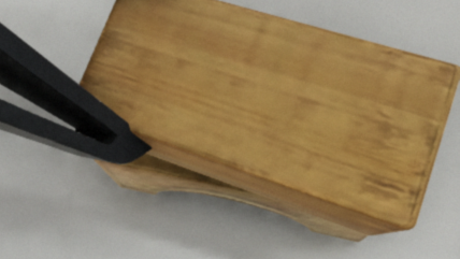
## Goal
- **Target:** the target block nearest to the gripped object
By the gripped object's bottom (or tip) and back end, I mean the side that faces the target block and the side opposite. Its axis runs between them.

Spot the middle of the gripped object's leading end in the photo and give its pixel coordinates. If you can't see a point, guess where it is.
[238, 114]
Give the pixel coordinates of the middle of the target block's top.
[238, 122]
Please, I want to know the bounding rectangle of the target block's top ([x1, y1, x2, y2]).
[89, 47, 415, 224]
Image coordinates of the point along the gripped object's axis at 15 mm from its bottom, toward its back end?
[253, 89]
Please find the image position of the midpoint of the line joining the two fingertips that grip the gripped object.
[152, 72]
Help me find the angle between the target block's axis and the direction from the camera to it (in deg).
20.6°
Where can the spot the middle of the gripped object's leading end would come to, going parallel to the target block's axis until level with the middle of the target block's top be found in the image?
[238, 123]
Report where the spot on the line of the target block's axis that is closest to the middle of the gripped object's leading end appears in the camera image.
[238, 112]
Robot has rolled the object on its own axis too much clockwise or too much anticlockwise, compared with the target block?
clockwise
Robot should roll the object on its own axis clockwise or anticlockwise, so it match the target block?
anticlockwise
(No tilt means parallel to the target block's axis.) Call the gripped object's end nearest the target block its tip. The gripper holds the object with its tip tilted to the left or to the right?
The tip is tilted to the left.
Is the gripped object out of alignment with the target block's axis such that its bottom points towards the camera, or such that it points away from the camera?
away
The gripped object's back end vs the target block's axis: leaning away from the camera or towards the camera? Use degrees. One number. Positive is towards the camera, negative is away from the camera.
4.7
